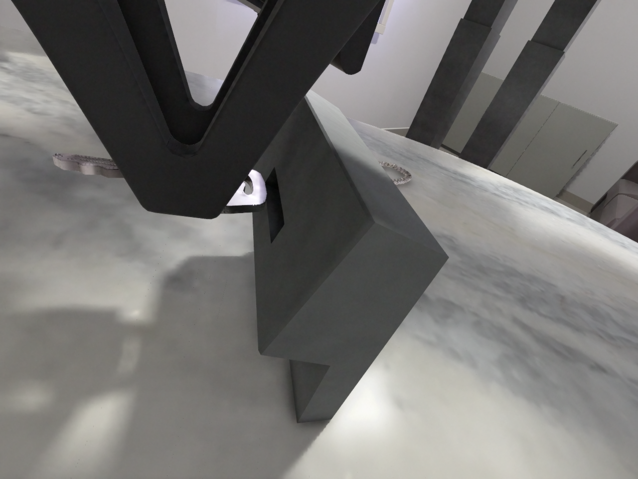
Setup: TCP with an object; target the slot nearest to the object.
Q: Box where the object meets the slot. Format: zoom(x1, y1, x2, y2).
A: zoom(0, 0, 350, 350)
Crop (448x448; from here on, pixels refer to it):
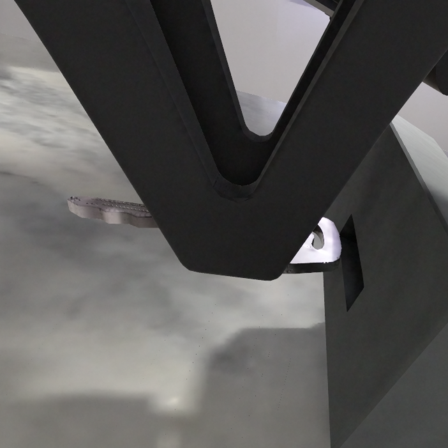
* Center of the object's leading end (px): [340, 245]
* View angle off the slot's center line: 72 degrees

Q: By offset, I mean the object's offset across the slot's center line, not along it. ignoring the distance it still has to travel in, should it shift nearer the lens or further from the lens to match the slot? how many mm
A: nearer the lens, 2.8 mm

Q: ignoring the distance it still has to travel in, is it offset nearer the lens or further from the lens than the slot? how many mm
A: further from the lens, 2.8 mm
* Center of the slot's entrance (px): [349, 256]

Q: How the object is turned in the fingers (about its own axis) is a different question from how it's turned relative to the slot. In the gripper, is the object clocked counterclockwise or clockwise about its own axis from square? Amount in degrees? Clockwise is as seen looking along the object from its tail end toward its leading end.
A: 2 degrees clockwise
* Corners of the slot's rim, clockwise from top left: [351, 212], [364, 286], [347, 312], [338, 235]
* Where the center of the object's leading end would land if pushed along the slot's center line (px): [348, 249]
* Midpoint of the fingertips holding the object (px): [244, 237]

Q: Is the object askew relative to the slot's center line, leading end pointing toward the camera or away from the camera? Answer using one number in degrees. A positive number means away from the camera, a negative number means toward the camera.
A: -9

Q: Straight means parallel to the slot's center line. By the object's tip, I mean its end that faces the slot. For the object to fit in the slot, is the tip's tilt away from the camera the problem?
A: No
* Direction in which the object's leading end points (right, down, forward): [0.94, 0.11, 0.31]
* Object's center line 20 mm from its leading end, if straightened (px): [240, 201]
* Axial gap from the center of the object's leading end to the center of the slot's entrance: 1.8 mm
